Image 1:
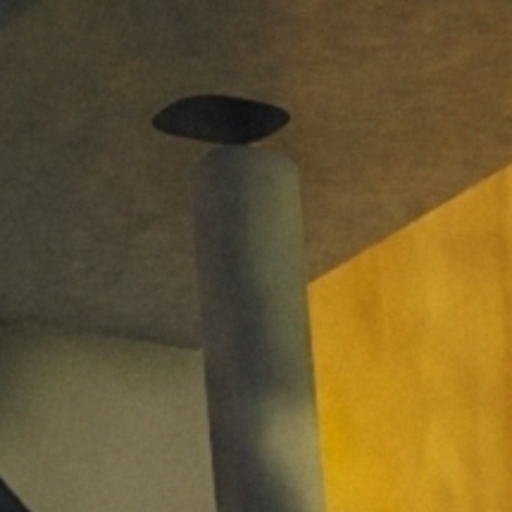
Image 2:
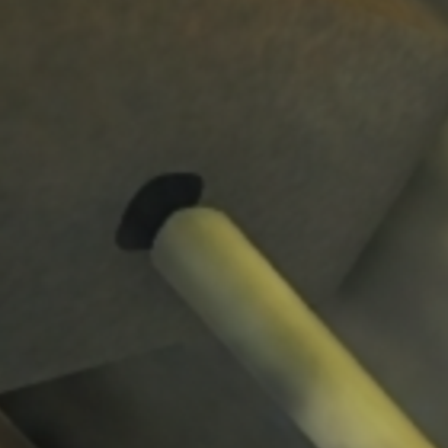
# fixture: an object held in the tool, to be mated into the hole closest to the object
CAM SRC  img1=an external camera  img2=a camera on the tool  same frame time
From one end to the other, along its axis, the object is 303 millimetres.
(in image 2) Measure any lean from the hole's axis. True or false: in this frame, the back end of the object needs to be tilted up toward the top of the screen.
True
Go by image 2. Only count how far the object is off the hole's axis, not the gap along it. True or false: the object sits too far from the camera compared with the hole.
False
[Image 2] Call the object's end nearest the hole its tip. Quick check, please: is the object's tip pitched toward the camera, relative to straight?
No
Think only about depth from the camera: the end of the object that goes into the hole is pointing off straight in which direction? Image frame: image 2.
Away from the camera
